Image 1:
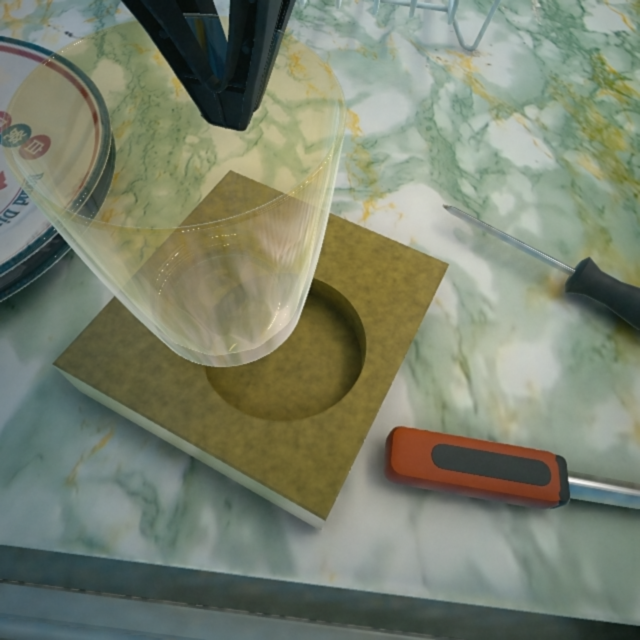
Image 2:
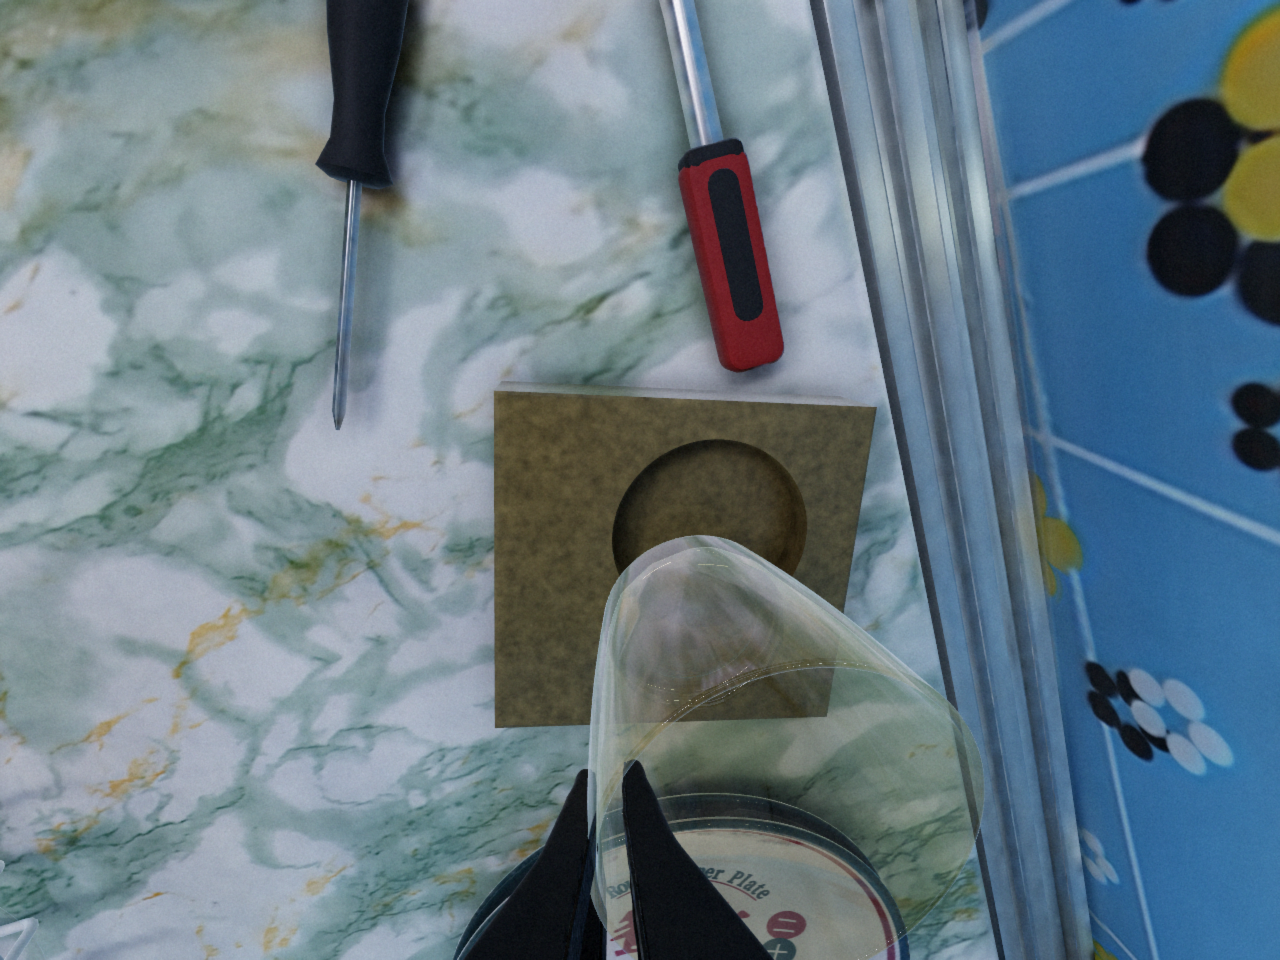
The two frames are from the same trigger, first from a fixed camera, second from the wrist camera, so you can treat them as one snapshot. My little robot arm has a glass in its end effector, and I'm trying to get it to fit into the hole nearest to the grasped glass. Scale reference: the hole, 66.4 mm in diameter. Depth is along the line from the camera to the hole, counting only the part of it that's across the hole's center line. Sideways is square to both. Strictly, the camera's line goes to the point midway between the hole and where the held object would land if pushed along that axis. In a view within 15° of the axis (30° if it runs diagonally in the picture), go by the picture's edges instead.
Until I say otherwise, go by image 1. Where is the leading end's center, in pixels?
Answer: (229, 301)

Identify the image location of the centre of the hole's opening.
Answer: (283, 340)

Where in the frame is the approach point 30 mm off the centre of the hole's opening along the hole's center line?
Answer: (282, 300)

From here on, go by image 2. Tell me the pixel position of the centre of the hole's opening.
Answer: (711, 537)

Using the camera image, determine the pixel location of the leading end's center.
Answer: (691, 616)

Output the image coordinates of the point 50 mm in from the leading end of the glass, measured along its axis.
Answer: (733, 709)

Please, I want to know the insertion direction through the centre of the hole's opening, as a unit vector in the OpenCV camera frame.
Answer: [-0.13, -0.26, 0.96]

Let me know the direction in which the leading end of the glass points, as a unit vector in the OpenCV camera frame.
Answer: [-0.14, -0.28, 0.95]

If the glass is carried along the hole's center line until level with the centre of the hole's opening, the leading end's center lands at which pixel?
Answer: (691, 615)

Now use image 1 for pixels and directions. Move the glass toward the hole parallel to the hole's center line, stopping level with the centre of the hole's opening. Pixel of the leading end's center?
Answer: (229, 302)

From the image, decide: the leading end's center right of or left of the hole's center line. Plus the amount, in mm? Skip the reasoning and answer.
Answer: Left, 20.0 mm

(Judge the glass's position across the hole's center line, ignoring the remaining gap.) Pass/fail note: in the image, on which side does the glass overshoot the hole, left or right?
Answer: Left

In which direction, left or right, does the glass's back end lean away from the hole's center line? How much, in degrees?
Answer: Left, 1°

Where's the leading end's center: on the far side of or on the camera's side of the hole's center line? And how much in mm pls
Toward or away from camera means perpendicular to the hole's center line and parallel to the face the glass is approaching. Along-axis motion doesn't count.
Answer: Far side, 21.1 mm

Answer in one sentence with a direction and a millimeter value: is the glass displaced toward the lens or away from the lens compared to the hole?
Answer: It is displaced 21.1 mm away from the lens.

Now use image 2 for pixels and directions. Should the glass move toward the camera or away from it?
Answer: toward
